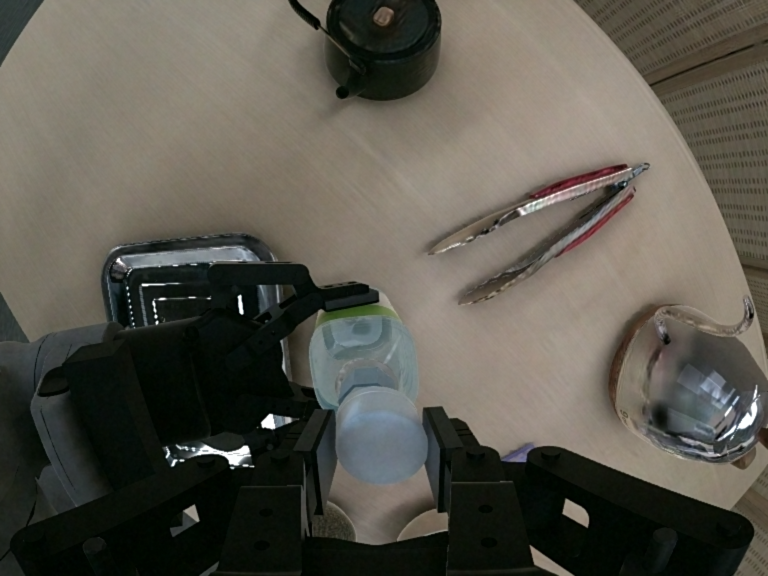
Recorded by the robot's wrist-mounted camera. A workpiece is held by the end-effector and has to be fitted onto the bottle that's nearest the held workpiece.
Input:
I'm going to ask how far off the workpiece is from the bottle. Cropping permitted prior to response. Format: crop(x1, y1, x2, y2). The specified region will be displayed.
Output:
crop(290, 310, 480, 500)
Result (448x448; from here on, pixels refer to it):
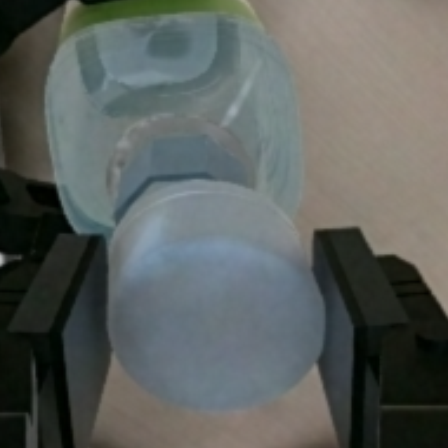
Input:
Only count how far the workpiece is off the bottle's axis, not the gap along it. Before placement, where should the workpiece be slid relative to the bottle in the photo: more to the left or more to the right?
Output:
It should be slid more to the left.
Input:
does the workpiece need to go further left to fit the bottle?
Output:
yes
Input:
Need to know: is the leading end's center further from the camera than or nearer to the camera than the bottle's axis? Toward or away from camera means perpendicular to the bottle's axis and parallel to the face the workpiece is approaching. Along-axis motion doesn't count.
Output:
Nearer
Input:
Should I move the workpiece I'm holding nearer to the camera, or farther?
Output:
I should move it farther.
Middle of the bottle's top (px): (183, 233)
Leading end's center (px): (206, 266)
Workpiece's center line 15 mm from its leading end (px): (205, 317)
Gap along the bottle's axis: 22.9 mm
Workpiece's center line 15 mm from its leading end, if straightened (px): (207, 320)
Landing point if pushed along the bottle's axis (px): (205, 201)
